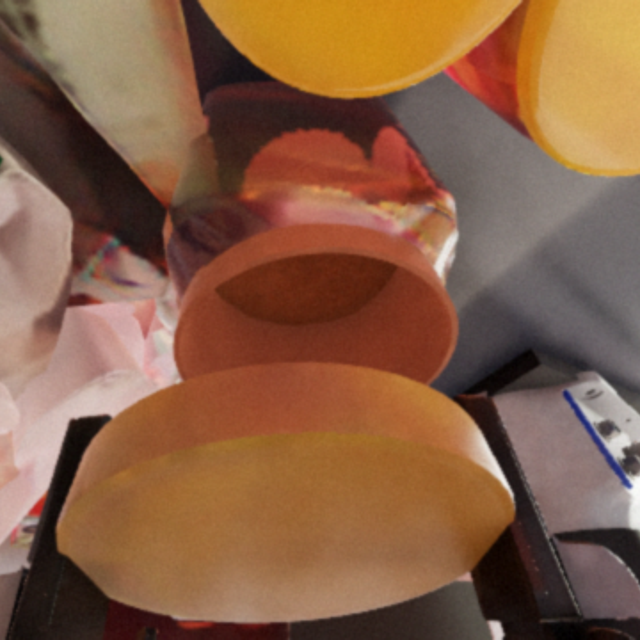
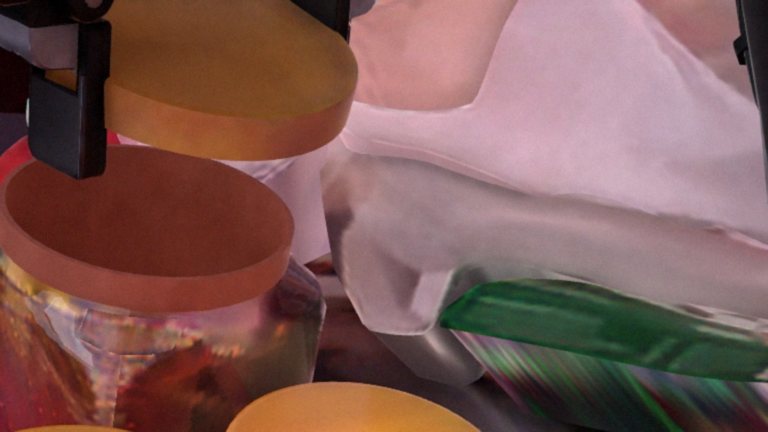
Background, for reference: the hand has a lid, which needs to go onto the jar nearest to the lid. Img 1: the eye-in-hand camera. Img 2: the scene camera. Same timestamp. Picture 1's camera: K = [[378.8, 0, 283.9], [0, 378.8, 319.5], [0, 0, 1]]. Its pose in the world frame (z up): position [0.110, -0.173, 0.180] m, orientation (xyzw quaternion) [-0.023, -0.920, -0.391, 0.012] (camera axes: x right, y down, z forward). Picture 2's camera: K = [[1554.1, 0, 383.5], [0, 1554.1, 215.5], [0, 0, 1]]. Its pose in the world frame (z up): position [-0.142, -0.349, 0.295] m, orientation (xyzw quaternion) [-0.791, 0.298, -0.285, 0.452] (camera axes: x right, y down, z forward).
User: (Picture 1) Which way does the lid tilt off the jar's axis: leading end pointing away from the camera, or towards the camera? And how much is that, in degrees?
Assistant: away, 7°

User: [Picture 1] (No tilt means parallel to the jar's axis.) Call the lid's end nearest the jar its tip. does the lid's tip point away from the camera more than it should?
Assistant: yes
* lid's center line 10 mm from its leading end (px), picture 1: (290, 553)

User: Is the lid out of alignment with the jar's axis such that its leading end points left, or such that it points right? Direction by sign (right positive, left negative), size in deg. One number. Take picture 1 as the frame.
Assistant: -1
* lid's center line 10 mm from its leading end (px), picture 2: (202, 38)
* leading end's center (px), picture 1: (287, 499)
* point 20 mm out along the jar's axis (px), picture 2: (158, 134)
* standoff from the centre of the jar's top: 34.6 mm
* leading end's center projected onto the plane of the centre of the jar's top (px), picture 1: (281, 363)

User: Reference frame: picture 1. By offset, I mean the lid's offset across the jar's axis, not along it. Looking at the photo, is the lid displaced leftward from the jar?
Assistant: Yes

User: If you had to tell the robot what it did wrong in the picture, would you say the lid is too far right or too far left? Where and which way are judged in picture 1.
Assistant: I'd say it's too far left.
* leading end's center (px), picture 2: (193, 74)
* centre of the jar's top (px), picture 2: (149, 206)
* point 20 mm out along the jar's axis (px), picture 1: (323, 430)
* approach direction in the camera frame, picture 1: [-0.04, -0.72, 0.69]
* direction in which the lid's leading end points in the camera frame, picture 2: [-0.26, 0.82, 0.51]
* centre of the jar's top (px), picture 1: (314, 361)
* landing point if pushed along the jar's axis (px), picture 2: (176, 199)

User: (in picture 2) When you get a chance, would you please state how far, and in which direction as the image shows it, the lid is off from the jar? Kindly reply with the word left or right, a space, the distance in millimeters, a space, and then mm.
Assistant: right 6.5 mm

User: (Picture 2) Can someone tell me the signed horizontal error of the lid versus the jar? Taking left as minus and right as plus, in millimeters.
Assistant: +6.5 mm
